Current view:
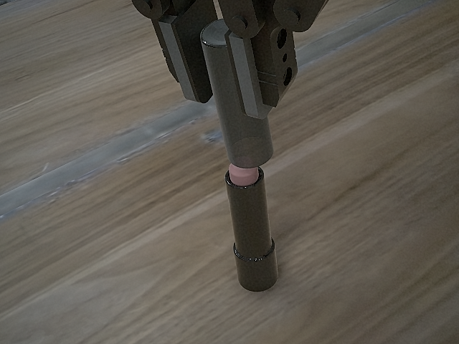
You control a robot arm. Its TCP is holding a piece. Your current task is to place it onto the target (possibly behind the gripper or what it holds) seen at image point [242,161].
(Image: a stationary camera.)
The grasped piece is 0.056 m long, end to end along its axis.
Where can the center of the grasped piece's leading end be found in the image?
(250, 152)
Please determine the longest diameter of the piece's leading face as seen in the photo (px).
47 px
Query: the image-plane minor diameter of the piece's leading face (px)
31 px
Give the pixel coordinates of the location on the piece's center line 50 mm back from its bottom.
(229, 46)
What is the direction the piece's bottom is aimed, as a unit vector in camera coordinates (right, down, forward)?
[0.17, 0.70, 0.69]
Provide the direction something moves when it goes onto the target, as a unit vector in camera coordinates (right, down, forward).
[0.12, 0.77, 0.63]
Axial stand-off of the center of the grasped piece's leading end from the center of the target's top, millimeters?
2.7 mm
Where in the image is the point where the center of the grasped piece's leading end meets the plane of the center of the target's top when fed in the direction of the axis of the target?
(251, 157)
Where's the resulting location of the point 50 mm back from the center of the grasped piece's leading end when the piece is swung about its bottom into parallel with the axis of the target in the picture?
(236, 39)
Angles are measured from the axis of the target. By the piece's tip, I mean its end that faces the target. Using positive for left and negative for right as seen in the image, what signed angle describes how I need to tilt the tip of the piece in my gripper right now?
3°
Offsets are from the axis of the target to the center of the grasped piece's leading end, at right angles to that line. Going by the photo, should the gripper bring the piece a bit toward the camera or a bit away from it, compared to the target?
A bit toward the camera, 2.1 mm.
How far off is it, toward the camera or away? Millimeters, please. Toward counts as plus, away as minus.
-2.1 mm
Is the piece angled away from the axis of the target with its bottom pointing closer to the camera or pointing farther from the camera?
Farther
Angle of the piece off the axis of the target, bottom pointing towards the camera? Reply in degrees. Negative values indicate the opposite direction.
-5
